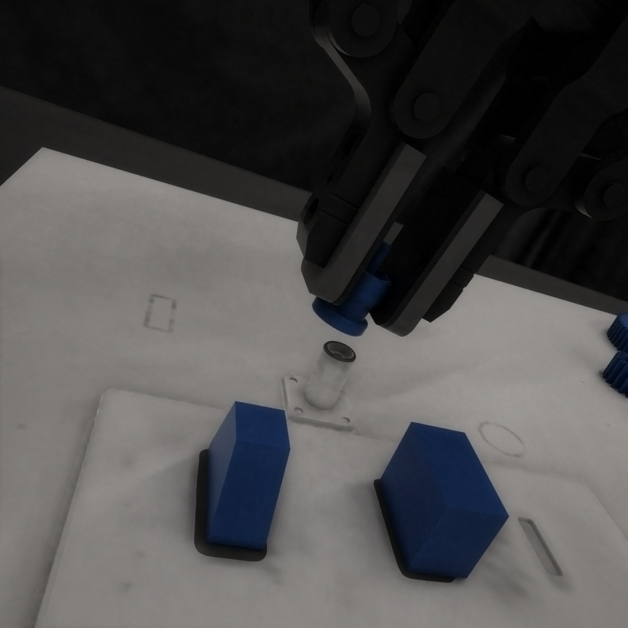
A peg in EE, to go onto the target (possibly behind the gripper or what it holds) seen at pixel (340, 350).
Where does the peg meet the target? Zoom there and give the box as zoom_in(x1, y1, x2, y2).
zoom_in(270, 190, 450, 370)
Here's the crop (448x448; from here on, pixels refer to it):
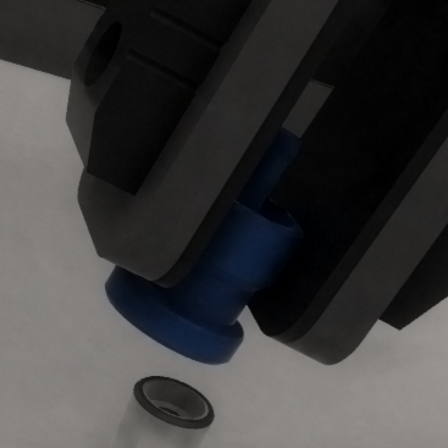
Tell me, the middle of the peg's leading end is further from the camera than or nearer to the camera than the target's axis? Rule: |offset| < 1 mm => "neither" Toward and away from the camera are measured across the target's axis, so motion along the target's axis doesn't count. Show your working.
Leading end at [165, 324], target at [175, 398]
Gap along the axis ≈ 5.9 mm
Pushed straight on, it lands at [144, 374]
Its miss has a component of 9.6 px further from the camera
Scale that way ≈ 4.66 px/mm
Offset = 9.6 / 4.66 = 2.1 mm
So: further
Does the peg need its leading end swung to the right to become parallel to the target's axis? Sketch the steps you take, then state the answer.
Leading end at [165, 324]
20 mm back along its center line: [275, 151]
If it were straight, that would be at [242, 142]
The difference has a component of 34.0 px to the right
At about 10.81 px/mm, that's 34.0 / 10.81 = 3.1 mm
Its tail end leans asin(3.1 / 20) = 9° that way, so its leading end points to the left
So: yes
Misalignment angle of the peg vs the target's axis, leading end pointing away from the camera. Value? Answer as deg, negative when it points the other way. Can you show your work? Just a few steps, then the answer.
If it were straight, the peg would be seen about 65° from end-on
It's seen about 74° from end-on
Its tail end leans 74 - 65 = 9° further from the camera, so its leading end points nearer to the camera
So: -9
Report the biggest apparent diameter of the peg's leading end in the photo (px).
147 px
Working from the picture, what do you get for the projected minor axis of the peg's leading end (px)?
40 px
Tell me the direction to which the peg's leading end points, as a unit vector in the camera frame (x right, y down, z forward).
[-0.51, 0.82, 0.28]
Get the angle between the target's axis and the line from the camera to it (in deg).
63°
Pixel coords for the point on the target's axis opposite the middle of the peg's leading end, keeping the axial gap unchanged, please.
[197, 348]
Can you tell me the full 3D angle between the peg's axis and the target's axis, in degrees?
13°
